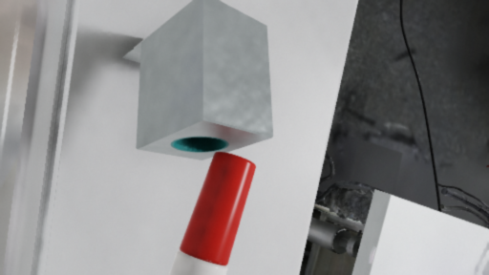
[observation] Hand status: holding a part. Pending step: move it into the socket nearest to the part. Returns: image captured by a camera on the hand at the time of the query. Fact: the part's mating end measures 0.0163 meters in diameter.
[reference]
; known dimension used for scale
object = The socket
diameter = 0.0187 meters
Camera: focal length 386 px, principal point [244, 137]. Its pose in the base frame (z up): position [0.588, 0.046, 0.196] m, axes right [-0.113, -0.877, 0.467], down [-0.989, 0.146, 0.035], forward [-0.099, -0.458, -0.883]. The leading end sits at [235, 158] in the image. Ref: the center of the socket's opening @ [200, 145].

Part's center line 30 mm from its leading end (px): [207, 243]
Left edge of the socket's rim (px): [173, 145]
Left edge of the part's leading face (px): [214, 151]
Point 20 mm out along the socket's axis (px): [199, 201]
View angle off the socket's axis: 74 degrees
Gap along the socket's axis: 5.3 mm
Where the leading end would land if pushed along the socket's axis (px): [235, 144]

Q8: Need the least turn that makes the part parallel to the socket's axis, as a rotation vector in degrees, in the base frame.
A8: [8, 10, 15]

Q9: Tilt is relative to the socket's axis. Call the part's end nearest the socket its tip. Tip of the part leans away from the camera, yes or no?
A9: No

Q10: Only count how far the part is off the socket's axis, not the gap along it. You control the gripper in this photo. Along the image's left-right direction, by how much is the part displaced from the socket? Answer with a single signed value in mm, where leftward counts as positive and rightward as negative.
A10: -12.5 mm

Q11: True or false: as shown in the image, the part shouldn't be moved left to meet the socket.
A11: False

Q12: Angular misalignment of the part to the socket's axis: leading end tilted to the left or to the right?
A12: Right

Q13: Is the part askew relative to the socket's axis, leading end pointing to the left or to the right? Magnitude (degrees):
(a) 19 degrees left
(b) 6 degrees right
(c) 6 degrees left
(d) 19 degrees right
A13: d

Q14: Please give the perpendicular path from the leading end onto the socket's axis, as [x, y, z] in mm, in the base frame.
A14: [1.2, 11.2, -5.4]

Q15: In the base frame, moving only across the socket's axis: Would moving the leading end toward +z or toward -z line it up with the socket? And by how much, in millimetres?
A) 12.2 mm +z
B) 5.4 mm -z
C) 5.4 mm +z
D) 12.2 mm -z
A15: B

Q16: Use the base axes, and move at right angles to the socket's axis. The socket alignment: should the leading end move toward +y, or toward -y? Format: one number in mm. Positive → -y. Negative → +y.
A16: -11.2
